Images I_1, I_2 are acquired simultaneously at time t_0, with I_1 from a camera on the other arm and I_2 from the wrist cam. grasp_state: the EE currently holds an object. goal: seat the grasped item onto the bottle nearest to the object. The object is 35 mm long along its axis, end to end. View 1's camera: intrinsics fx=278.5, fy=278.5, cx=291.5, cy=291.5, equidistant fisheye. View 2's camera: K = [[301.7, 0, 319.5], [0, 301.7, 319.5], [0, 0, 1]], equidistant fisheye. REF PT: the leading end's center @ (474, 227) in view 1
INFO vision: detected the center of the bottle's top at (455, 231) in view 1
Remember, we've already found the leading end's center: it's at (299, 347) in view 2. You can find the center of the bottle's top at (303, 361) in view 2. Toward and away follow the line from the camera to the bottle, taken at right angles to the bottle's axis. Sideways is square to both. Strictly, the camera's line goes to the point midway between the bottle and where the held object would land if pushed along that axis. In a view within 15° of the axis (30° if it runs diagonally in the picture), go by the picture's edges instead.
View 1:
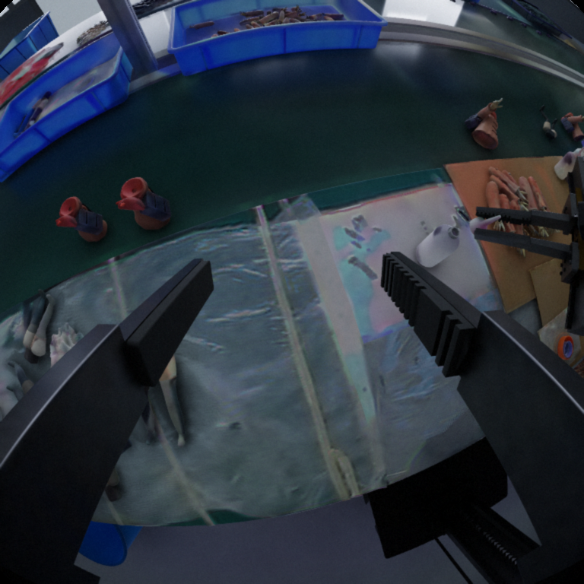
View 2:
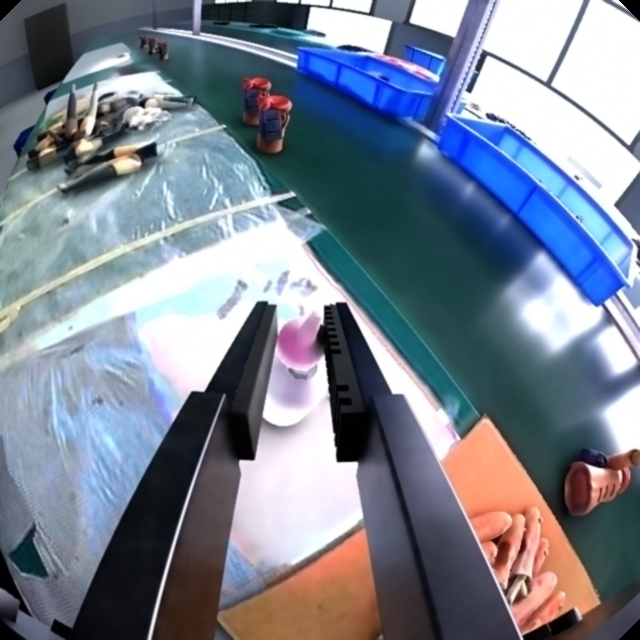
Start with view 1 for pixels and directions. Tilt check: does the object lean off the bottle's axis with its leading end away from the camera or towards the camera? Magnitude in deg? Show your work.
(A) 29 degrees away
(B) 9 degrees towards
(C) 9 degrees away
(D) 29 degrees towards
Leading end at (474, 227)
30 mm back along its center line: (496, 218)
If it were straight, that would be at (491, 216)
The difference has a component of 3.2 px away from the camera
At about 0.68 px/mm, that's 3.2 / 0.68 = 4.7 mm
Its back end leans asin(4.7 / 30) = 9° that way, so its leading end points towards the camera
Final answer: B
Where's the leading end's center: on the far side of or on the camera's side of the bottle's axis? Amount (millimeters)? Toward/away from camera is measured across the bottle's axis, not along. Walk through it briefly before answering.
View 1: leading end at (474, 227), bottle at (455, 231)
View 2: leading end at (299, 347), bottle at (303, 361)
Let g be the gap along the axis, d the offset away from view 1's camera, and s the offset downward in view 1
s ≈ 7.9 mm
In view 1 it looks 19.1 mm out along the axis: 0.64 g + 0.77 d - 0.02 s = 19.1
In view 2 it looks 4.6 mm out along the axis: 0.41 g - 0.45 d - 0.8 s = 4.6
Solving: g = 28.3 mm, d = 1.5 mm
Final answer: far side, 1.5 mm
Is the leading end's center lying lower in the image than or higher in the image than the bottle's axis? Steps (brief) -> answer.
Leading end at (474, 227), bottle at (455, 231)
Gap along the axis ≈ 28.2 mm
Pushed straight on, it lands at (460, 237)
Its miss has a component of 7.4 px down in the image
Scale that way ≈ 0.94 px/mm
Offset = 7.4 / 0.94 = 7.9 mm
Final answer: lower
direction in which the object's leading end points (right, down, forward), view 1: [-0.20, 0.12, 0.97]
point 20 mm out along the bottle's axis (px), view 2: (308, 341)
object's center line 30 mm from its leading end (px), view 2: (313, 319)
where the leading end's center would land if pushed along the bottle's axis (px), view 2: (292, 375)
